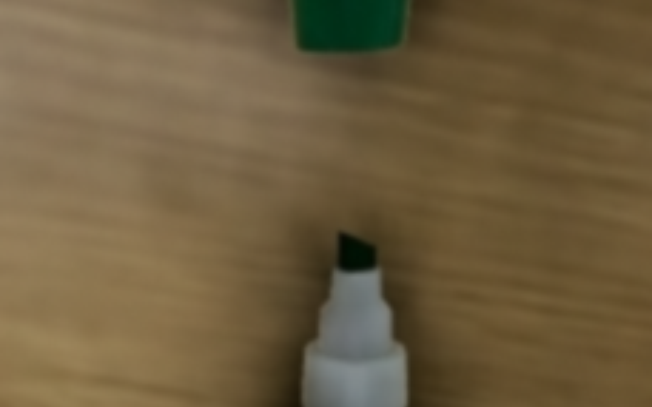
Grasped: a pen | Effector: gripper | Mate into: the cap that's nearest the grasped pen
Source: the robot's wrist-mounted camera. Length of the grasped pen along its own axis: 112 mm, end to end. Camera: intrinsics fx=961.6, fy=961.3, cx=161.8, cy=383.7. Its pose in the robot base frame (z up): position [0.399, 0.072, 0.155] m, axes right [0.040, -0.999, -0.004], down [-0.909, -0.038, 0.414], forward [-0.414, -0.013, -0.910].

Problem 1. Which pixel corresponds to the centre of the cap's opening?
[349, 46]

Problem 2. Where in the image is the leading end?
[351, 231]

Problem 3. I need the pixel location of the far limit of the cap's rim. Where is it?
[349, 41]

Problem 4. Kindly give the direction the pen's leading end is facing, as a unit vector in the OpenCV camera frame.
[-0.05, -0.94, -0.33]

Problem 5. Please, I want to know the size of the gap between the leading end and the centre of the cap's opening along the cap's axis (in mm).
28 mm

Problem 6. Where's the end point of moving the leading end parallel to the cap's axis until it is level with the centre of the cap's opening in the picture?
[354, 44]

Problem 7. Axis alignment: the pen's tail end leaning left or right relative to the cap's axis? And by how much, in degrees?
0°

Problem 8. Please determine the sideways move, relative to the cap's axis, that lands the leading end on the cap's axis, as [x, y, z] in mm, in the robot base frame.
[-0.1, 1.1, 2.4]

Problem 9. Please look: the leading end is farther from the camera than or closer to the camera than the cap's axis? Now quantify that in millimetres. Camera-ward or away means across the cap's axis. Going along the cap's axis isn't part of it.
Can't tell exactly from this view: probably between 4 mm closer and 12 mm farther. A closer look or another angle would help.

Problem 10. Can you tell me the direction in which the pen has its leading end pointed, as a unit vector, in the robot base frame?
[0.99, 0.09, -0.09]

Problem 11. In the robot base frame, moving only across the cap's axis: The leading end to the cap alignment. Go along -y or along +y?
+y

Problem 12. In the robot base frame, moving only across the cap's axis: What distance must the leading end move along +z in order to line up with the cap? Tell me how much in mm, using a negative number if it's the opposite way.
2

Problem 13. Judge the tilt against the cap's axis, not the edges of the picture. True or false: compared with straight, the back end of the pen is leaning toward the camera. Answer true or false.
true

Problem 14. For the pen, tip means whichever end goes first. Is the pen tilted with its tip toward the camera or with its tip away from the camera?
It's tilted 6° with its tip away from the camera.

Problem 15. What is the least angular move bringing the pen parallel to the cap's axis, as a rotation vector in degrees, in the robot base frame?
[1, -5, 1]
